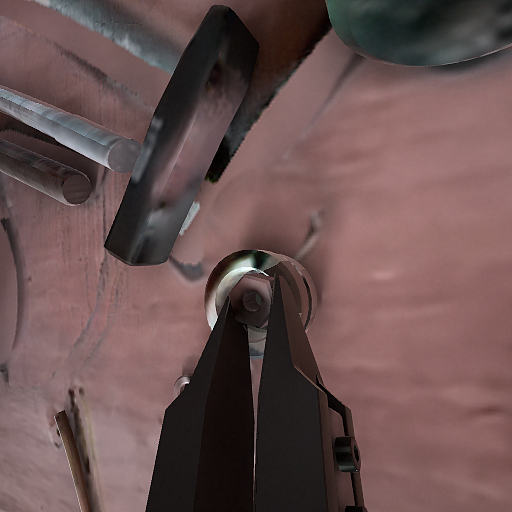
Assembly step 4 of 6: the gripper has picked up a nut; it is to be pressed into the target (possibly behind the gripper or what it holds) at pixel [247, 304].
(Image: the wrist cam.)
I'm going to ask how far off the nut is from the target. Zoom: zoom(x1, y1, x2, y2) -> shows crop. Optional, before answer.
zoom(190, 200, 400, 410)
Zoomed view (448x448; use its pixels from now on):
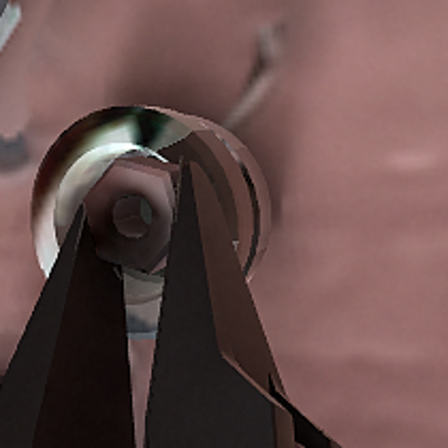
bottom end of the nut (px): (160, 208)
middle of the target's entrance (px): (122, 223)
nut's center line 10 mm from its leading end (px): (129, 216)
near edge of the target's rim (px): (191, 202)
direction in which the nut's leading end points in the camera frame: [0.44, 0.02, 0.90]
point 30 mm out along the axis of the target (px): (2, 260)
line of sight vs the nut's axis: 25°
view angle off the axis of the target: 29°
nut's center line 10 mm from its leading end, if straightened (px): (128, 217)

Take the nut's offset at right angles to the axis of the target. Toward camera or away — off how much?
9.9 mm toward the camera.

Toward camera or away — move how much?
9.9 mm away from the camera.

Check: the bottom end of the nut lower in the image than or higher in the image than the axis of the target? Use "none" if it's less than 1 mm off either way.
none

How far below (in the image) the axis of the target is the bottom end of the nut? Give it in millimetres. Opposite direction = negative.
-0.5
